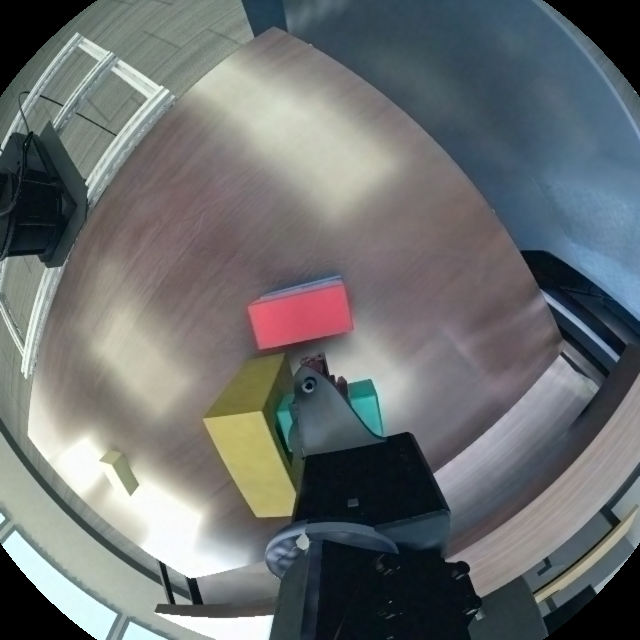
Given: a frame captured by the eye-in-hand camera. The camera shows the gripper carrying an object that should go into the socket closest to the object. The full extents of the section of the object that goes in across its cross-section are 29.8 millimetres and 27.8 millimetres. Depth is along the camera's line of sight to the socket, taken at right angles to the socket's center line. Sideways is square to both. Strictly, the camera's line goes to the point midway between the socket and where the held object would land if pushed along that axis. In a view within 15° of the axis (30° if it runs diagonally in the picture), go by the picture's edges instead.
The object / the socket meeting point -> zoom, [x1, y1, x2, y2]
[230, 330, 430, 530]
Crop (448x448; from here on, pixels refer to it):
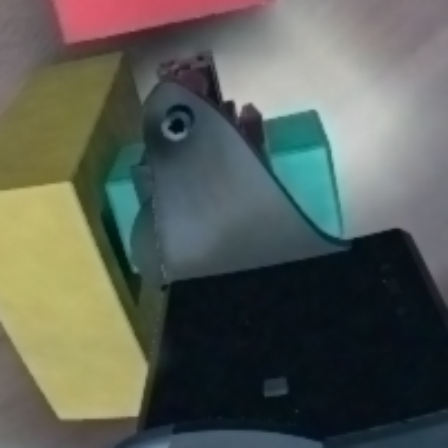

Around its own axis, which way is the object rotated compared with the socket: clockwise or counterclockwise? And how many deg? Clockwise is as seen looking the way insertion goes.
clockwise, 6°

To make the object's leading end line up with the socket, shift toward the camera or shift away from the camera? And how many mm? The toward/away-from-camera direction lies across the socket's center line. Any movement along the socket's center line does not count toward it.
Unclear from this view: somewhere between 9.0 mm toward and 2.0 mm away. I'd look again from closer, or from another side.

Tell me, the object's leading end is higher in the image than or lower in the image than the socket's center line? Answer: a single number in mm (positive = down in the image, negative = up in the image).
-7.3

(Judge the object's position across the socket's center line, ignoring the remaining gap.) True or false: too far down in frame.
False

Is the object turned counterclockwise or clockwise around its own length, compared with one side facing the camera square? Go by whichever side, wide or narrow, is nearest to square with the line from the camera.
counterclockwise

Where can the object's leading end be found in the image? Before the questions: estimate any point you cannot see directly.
[125, 207]

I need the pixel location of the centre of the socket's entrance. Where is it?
[126, 232]

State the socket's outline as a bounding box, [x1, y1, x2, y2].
[99, 157, 147, 310]

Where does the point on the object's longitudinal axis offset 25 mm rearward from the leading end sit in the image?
[210, 194]

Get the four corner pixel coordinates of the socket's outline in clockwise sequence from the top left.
[117, 157], [147, 244], [137, 310], [99, 217]

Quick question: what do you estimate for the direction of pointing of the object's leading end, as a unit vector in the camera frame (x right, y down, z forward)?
[-0.97, 0.21, 0.08]

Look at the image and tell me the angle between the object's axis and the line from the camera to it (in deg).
74°

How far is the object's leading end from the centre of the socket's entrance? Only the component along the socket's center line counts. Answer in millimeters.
1.0 mm

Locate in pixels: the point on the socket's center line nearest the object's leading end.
[130, 232]

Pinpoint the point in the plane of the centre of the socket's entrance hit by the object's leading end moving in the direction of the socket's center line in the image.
[122, 208]

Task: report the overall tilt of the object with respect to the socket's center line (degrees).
1°
